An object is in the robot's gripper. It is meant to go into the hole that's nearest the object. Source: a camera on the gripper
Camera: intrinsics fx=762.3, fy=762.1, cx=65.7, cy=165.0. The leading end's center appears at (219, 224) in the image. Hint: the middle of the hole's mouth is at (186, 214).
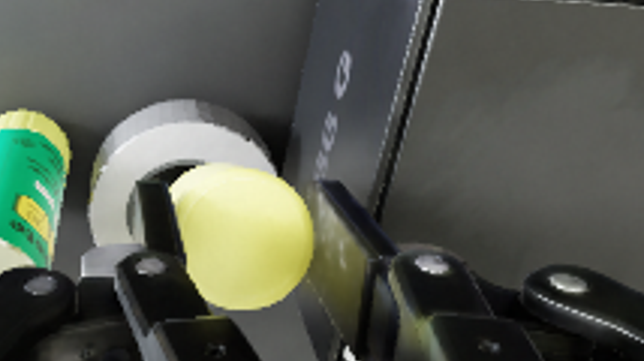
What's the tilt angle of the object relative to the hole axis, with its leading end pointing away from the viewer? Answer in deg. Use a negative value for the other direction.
20

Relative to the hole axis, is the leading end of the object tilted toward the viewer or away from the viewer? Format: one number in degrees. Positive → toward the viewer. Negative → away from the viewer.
-20

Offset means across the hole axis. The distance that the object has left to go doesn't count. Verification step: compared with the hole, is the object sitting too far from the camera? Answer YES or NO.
NO

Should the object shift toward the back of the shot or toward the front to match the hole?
Toward the back

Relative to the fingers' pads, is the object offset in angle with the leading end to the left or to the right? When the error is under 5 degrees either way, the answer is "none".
none

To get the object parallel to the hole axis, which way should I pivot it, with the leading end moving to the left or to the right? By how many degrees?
right, 7 degrees

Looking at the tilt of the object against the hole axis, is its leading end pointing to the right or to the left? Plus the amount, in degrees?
left, 7 degrees

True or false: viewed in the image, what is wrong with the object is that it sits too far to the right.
True
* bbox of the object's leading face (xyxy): [158, 163, 281, 285]
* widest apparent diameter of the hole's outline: 111 px
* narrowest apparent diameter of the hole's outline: 97 px
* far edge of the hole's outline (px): (196, 261)
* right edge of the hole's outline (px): (241, 204)
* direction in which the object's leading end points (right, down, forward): [0.03, -0.04, 1.00]
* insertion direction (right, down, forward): [0.07, -0.39, 0.92]
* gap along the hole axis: 39.9 mm
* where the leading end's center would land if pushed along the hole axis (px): (204, 162)
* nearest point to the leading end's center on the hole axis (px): (198, 284)
